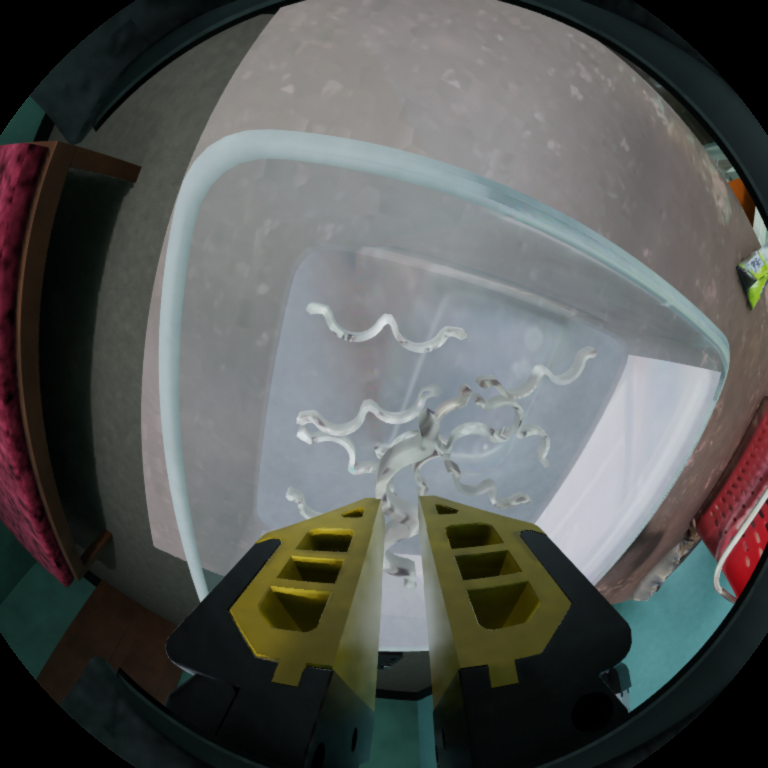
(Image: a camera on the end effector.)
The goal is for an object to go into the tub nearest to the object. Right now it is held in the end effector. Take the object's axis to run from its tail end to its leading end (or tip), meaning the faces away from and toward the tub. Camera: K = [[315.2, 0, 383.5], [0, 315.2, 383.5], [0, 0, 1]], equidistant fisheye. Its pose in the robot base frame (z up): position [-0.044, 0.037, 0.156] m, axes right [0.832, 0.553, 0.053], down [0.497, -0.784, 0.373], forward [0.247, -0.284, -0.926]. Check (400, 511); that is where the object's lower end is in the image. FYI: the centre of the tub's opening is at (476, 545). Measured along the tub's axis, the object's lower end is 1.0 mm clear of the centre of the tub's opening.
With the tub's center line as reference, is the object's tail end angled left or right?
Left
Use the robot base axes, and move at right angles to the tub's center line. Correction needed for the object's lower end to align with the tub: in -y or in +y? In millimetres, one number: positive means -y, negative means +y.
3
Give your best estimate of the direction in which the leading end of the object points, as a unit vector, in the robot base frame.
[0.04, 0.05, -1.00]
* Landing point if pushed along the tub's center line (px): (399, 509)
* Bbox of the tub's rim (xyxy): [201, 151, 732, 631]
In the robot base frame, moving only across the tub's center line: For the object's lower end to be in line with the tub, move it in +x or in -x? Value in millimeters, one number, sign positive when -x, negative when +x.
-39
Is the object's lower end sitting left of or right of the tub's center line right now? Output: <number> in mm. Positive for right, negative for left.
-23
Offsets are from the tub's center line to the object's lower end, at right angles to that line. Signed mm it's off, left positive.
23 mm
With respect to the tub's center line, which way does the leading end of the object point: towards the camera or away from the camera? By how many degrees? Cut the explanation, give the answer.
0°
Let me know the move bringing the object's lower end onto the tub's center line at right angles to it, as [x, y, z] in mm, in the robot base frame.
[39.3, -2.8, 0.0]
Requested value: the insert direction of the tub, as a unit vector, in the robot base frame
[0.00, 0.00, -1.00]
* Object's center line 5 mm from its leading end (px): (400, 522)
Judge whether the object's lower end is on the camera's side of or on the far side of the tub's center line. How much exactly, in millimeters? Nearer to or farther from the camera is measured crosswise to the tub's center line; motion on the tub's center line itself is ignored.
Camera's side, 32 mm
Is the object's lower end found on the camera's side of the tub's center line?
Yes
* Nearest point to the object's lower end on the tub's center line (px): (477, 546)
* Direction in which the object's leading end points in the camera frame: [0.01, -0.39, 0.92]
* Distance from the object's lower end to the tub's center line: 39 mm
